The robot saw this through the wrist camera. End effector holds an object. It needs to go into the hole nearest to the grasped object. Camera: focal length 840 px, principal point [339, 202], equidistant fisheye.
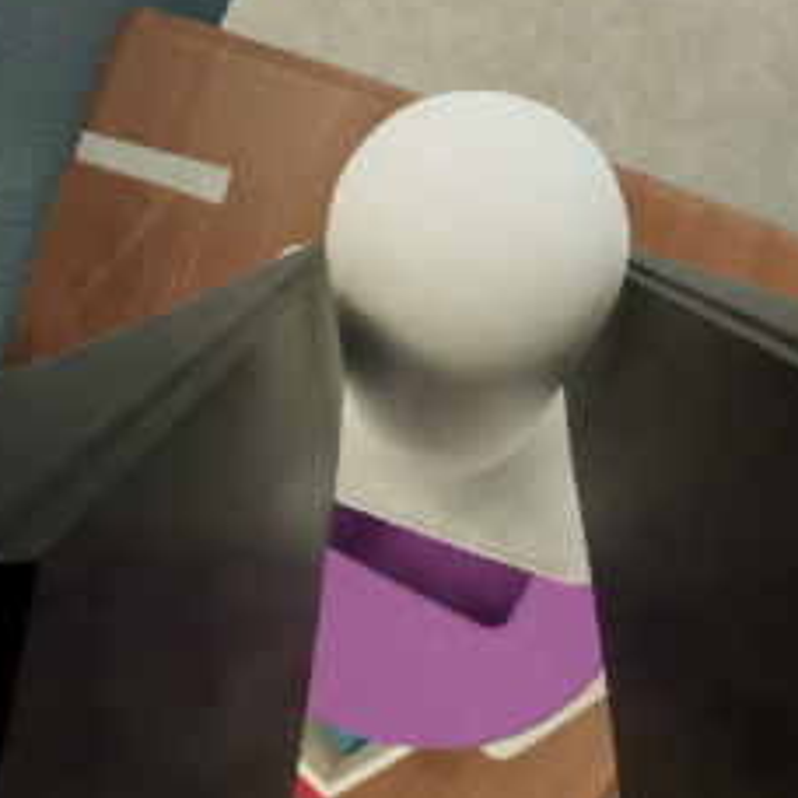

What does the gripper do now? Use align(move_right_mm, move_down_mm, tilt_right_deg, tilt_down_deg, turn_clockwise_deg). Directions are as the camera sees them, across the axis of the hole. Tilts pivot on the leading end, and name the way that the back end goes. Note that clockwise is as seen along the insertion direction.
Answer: align(-13.2, -13.6, -11, -8, 8)

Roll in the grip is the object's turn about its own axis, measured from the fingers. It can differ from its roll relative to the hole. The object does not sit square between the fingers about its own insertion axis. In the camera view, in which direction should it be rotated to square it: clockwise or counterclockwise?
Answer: Counterclockwise

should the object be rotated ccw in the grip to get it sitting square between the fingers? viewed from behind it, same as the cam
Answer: yes
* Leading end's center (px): [436, 419]
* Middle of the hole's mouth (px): [431, 532]
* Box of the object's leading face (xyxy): [198, 255, 660, 595]
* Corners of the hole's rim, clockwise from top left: [369, 437], [559, 524], [500, 635], [308, 535]
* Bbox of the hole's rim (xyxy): [308, 437, 559, 635]
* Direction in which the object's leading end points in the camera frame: [0.04, 0.50, 0.87]
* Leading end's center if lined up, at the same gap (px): [325, 330]
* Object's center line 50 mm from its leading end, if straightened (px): [330, 121]
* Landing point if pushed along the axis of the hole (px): [494, 585]
